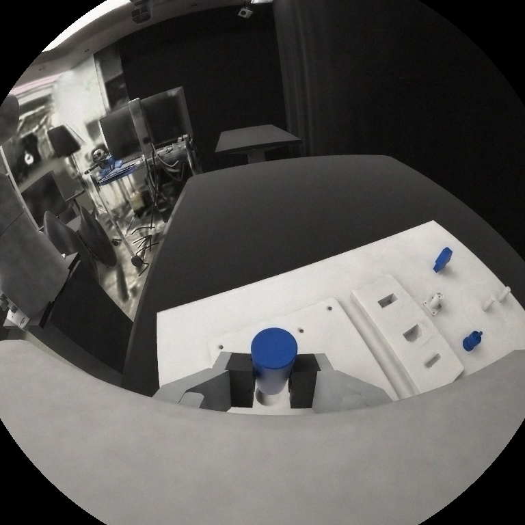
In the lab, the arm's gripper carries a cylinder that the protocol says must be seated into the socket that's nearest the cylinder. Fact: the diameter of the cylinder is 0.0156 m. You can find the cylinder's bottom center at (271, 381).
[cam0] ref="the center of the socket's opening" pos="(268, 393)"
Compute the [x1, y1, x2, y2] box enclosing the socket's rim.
[255, 382, 281, 405]
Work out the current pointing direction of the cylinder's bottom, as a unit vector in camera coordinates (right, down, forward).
[0.01, 0.72, 0.69]
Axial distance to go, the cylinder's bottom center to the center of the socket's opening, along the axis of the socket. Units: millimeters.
Can't tell exactly from nearly end-on: roughly 21 to 37 mm. A look from the side would help.
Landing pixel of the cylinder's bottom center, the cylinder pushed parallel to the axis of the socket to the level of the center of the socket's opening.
(274, 391)
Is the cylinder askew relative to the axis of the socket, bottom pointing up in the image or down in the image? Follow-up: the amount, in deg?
Up, 0.4°
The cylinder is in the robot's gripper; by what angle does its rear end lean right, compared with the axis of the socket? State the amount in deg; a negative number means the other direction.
6.0
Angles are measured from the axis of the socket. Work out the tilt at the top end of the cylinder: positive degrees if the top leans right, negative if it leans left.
+6.0°
